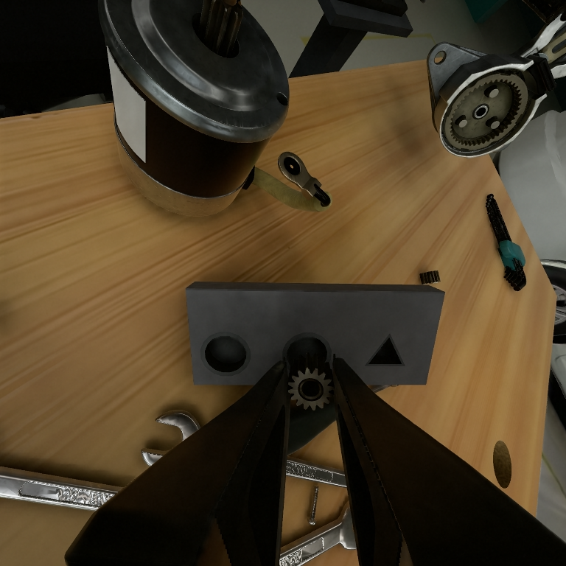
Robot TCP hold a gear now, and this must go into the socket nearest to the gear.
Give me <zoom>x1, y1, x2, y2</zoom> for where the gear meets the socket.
<zoom>250, 310, 350, 410</zoom>
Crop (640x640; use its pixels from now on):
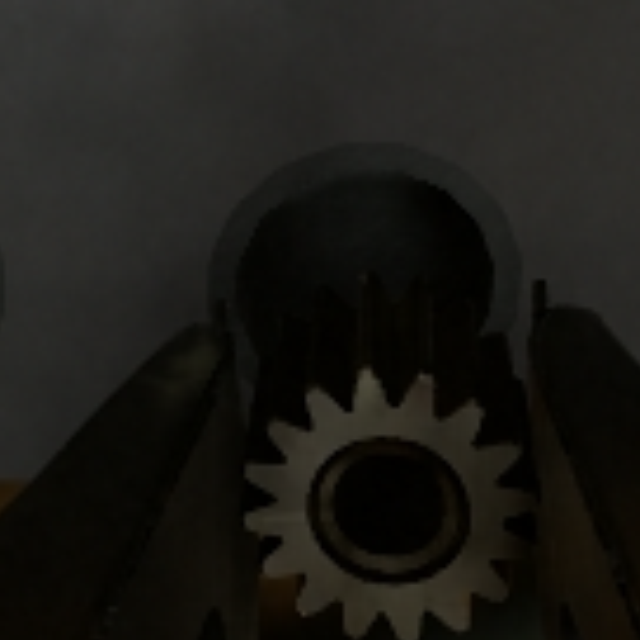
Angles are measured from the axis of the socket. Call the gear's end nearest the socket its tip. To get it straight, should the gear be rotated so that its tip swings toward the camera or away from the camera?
Toward the camera
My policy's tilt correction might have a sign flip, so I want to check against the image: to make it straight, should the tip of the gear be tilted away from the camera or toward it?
The tip should be tilted toward the camera.
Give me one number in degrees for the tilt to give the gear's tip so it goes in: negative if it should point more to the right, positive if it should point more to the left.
+7°
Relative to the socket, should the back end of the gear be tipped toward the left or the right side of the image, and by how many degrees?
Toward the right side, 7 degrees
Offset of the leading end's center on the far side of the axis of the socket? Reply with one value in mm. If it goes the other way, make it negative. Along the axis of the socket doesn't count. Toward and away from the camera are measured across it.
0
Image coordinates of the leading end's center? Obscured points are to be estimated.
[389, 394]
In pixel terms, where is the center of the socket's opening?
[364, 287]
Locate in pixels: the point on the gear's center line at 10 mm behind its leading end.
[388, 481]
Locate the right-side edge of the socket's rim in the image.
[492, 259]
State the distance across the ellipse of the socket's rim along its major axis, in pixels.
260 px
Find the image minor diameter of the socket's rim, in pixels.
229 px
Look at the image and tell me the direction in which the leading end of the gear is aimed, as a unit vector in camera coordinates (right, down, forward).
[0.12, -0.18, 0.98]
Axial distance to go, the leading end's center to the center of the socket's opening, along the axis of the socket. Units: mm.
13 mm
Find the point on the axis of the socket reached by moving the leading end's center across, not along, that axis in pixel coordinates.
[389, 394]
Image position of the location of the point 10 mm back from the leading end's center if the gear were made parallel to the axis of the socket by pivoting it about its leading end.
[411, 493]
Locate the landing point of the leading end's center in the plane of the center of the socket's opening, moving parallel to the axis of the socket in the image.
[364, 288]
